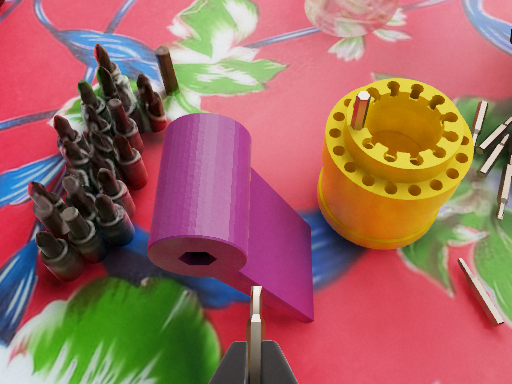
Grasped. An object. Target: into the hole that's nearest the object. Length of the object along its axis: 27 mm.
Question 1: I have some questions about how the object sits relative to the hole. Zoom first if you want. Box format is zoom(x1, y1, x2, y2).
zoom(50, 84, 350, 384)
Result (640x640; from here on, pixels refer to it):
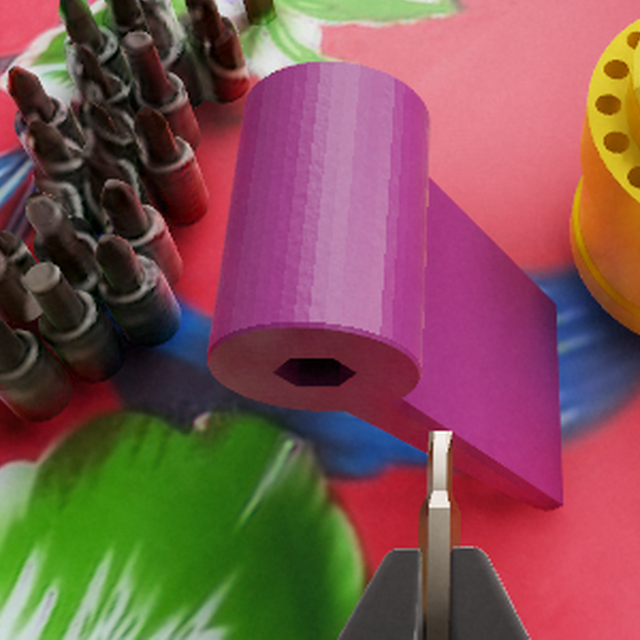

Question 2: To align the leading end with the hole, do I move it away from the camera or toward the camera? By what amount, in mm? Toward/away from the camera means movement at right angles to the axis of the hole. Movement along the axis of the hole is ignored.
9.8 mm away

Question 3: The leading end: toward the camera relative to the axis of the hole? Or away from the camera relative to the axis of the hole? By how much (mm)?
9.8 mm toward

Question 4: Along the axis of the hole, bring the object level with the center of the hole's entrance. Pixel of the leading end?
(442, 346)

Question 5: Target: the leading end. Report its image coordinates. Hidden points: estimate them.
(440, 431)

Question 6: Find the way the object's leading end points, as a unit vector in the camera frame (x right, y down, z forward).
[0.01, -0.87, 0.49]

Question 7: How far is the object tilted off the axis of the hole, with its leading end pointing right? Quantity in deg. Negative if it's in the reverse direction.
-1

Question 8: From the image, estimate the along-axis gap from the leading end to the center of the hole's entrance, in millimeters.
10.4

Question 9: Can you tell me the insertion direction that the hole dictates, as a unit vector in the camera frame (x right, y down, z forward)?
[0.02, -0.86, 0.51]

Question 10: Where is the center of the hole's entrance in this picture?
(314, 372)

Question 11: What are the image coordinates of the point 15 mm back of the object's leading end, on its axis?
(438, 569)

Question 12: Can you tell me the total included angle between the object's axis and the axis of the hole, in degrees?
1
